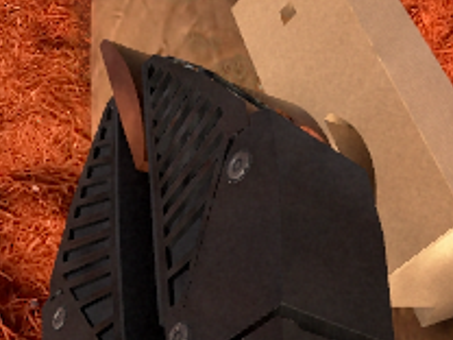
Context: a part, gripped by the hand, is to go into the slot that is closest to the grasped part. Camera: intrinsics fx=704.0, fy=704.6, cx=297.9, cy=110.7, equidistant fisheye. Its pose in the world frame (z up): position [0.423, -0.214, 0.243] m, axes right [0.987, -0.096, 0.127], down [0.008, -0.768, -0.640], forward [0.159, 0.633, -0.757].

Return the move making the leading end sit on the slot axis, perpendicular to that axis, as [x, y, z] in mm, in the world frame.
[-3.2, 4.5, -3.0]
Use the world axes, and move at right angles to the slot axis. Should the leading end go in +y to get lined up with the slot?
yes
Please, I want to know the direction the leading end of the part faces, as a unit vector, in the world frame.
[0.71, 0.29, -0.64]
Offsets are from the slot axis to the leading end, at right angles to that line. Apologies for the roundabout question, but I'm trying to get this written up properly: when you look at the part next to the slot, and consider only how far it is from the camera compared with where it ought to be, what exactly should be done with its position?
Move it farther from the camera
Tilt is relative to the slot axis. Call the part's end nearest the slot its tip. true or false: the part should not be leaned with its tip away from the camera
true
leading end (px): (321,147)
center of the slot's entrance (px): (355,154)
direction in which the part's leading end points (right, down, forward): [0.59, 0.19, 0.78]
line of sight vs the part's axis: 36 degrees
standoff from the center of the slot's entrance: 21.8 mm
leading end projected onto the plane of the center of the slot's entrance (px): (368,160)
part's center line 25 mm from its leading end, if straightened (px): (258,129)
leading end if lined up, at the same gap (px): (308,141)
